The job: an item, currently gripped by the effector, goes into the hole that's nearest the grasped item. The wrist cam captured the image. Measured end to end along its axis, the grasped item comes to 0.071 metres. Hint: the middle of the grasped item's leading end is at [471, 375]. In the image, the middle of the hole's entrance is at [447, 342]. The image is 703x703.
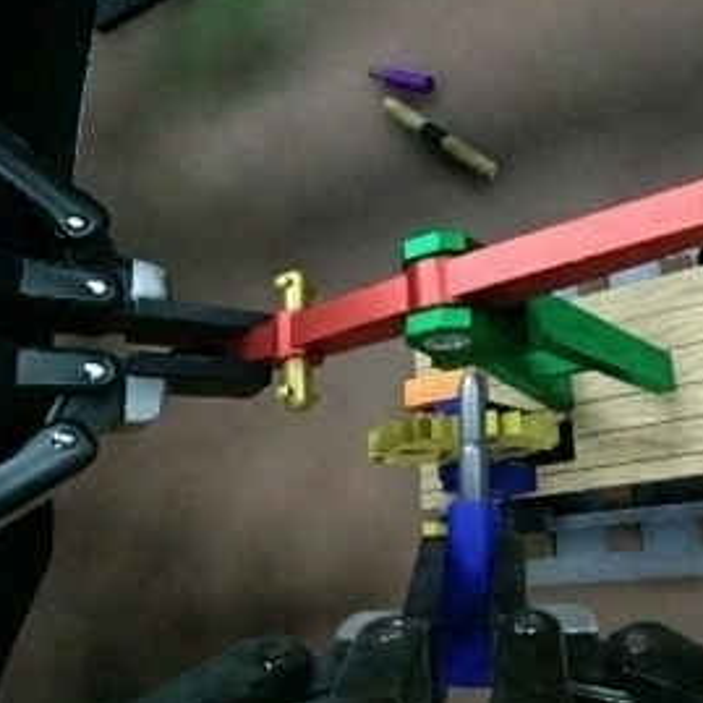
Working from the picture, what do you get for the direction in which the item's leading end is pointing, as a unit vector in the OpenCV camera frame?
[-0.03, -0.97, 0.25]

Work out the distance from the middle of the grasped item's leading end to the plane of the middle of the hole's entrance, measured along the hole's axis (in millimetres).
9.9

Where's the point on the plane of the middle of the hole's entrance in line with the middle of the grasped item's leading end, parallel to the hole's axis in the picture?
[468, 337]

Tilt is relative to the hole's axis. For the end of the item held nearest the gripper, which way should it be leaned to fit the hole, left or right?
right

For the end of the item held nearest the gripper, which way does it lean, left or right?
left

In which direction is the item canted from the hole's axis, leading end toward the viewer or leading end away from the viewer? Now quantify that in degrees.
1° toward

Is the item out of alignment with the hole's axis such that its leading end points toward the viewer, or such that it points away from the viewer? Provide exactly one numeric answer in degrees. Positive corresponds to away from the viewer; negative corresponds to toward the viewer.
-1
